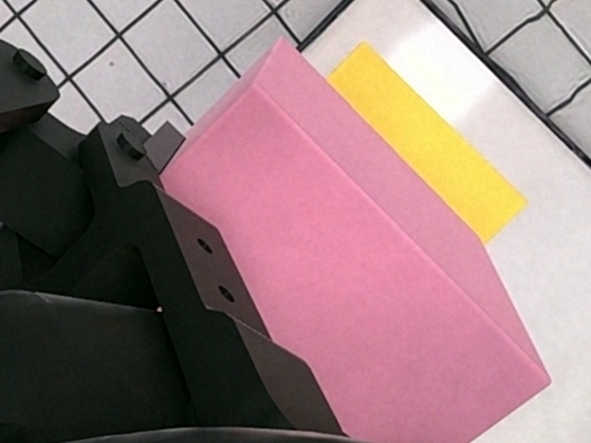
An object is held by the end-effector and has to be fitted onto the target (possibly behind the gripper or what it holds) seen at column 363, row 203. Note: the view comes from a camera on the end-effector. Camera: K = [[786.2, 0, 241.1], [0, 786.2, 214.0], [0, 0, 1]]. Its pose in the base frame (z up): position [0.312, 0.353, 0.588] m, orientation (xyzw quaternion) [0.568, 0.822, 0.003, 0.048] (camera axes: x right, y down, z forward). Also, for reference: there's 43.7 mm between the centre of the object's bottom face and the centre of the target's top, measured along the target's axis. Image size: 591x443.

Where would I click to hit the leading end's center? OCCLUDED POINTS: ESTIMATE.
[280, 233]
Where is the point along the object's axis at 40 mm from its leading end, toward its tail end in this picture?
[268, 299]
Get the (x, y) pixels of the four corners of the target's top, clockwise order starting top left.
[364, 37], [531, 202], [362, 365], [200, 204]
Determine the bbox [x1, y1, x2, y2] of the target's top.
[200, 37, 531, 365]
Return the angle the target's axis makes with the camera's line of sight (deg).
5 deg
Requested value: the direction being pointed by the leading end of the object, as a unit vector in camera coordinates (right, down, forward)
[0.11, -0.32, 0.94]
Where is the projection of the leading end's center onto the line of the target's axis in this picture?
[376, 211]
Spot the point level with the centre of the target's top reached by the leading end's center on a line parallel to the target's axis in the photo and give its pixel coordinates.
[284, 221]
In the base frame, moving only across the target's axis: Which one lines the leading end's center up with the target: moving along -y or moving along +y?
+y
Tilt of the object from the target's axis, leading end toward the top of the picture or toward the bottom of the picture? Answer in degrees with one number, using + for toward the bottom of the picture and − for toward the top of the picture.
-15
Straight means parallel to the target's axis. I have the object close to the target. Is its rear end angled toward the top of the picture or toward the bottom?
Bottom
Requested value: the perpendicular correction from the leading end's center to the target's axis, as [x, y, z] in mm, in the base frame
[-13.6, 20.6, 0.0]
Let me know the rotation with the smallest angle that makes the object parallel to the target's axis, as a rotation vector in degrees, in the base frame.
[3, -15, 0]
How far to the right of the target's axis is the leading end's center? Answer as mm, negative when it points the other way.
-24.0
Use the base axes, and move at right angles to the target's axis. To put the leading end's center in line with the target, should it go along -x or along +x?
-x
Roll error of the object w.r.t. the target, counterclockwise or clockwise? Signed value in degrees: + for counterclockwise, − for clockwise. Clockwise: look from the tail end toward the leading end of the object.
-1
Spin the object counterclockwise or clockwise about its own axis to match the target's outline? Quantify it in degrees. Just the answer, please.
Counterclockwise, 1 deg
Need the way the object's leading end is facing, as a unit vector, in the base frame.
[-0.26, -0.06, -0.96]
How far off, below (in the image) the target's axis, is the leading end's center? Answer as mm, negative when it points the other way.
+5.5
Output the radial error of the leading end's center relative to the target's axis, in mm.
24.7 mm
